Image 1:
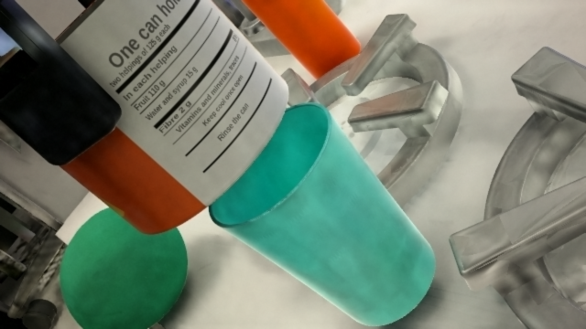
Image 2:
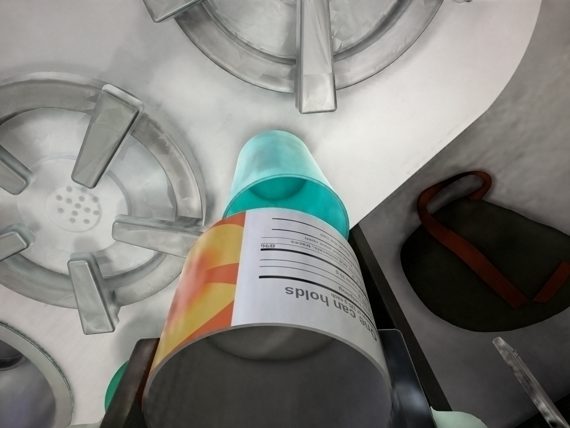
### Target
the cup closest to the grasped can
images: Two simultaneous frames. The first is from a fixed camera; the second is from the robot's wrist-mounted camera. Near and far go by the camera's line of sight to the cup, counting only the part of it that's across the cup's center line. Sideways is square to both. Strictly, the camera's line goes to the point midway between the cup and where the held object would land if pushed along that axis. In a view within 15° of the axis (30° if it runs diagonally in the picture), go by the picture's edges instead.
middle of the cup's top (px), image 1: (266, 161)
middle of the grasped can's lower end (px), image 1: (211, 153)
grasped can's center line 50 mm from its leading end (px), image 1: (88, 37)
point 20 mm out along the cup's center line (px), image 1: (221, 118)
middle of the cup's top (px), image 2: (285, 234)
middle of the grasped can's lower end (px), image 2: (272, 283)
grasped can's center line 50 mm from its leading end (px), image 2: (269, 400)
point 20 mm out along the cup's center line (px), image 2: (290, 265)
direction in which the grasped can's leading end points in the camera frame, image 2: [-0.01, -0.49, 0.87]
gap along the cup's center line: 9.6 mm
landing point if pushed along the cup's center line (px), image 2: (270, 268)
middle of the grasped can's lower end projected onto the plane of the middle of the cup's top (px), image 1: (232, 172)
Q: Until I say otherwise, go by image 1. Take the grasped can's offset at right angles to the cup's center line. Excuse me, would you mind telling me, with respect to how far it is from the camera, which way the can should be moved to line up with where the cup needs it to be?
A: Nearer the camera
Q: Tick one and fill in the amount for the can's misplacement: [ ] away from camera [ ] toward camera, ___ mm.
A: Away from camera, 12.5 mm
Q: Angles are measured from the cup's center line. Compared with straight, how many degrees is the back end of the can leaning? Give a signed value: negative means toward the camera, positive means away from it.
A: +4°
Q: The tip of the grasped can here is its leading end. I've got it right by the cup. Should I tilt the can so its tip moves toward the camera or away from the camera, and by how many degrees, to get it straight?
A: Tip away from the camera, 4°
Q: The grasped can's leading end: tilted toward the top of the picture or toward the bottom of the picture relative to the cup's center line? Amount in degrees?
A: down, 1 deg
